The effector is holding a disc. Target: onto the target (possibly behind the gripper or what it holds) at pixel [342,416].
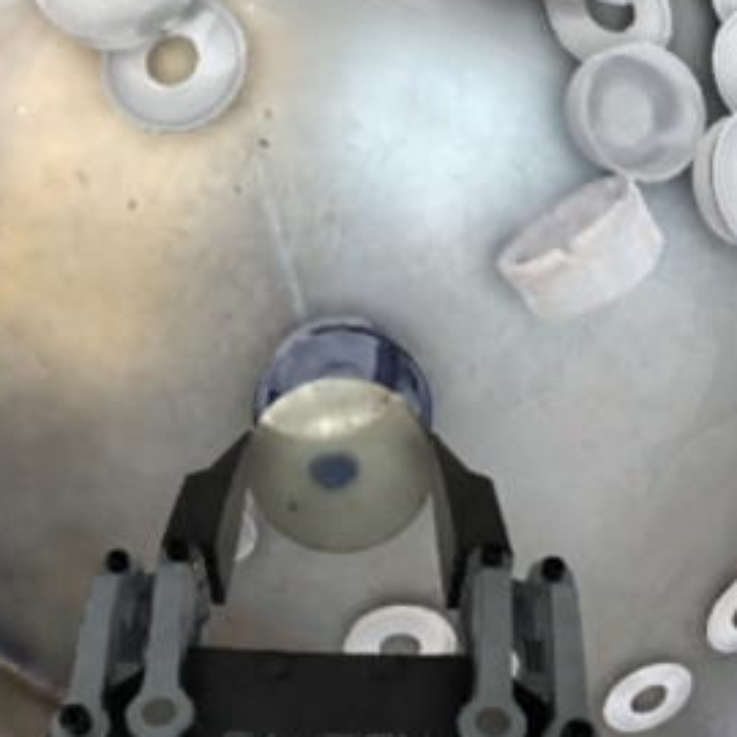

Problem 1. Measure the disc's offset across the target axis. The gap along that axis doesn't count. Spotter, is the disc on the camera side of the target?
No
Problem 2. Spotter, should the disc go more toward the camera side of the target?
Yes
